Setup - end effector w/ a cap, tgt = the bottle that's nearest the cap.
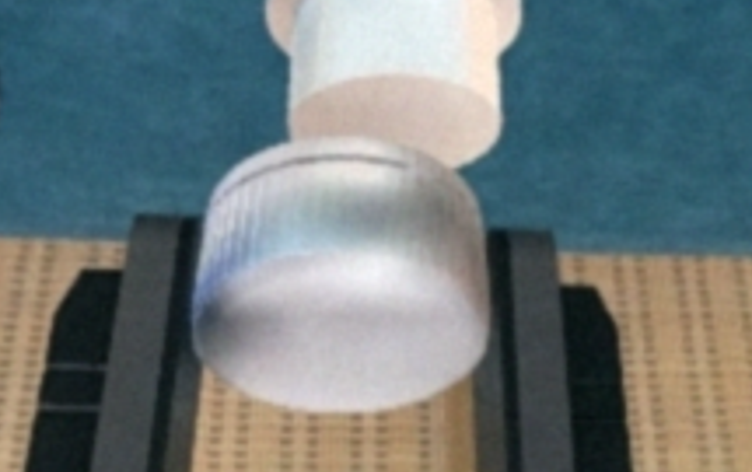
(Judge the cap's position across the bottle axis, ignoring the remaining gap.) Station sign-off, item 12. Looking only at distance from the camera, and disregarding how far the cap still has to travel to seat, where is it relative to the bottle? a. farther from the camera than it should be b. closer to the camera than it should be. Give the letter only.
a
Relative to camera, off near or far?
Far
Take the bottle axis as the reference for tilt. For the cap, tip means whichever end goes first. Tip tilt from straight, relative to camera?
11° away from the camera.
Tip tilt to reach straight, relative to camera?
11° toward the camera.
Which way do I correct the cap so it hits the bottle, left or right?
right
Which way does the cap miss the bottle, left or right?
left
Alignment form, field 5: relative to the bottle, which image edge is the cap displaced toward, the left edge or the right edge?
Left edge
